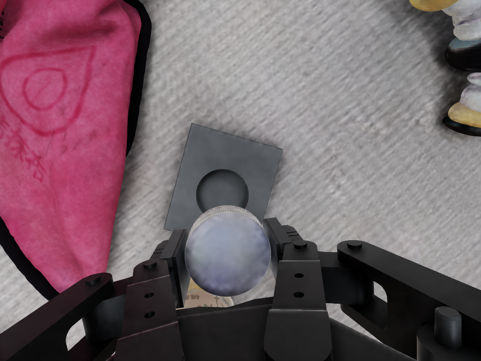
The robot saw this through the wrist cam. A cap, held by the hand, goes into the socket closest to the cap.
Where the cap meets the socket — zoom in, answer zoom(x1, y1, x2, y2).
zoom(140, 110, 310, 280)
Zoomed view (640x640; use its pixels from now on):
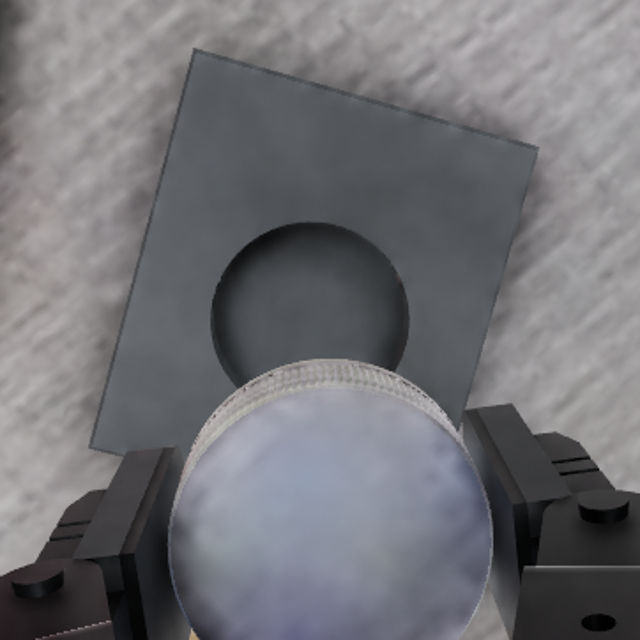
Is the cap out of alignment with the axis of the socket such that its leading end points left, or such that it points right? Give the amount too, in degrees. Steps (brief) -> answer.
Leading end at (328, 504)
10 mm back along its center line: (330, 527)
If it were straight, that would be at (331, 528)
The difference has a component of 1.1 px left
At about 7.93 px/mm, that's 1.1 / 7.93 = 0.1 mm
Its back end leans asin(0.1 / 10) = 1° that way, so its leading end points right
Final answer: 1° right
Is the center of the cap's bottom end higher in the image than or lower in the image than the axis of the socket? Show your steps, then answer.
Leading end at (328, 504), socket at (310, 321)
Gap along the axis ≈ 78.9 mm
Pushed straight in, it lands at (314, 389)
Its miss has a component of 68.2 px toward the bottom of the picture
Scale that way ≈ 4.8 px/mm
Offset = 68.2 / 4.8 = 14.2 mm
Final answer: lower
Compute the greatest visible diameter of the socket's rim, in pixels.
199
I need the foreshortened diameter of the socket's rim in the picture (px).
195
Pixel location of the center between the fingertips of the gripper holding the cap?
(331, 509)
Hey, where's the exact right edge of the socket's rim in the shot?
(409, 320)
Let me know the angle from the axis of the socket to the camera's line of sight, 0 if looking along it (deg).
8
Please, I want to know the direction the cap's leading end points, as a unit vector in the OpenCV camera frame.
[-0.07, -0.07, 0.99]
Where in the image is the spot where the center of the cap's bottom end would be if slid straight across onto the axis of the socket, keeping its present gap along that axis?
(324, 401)
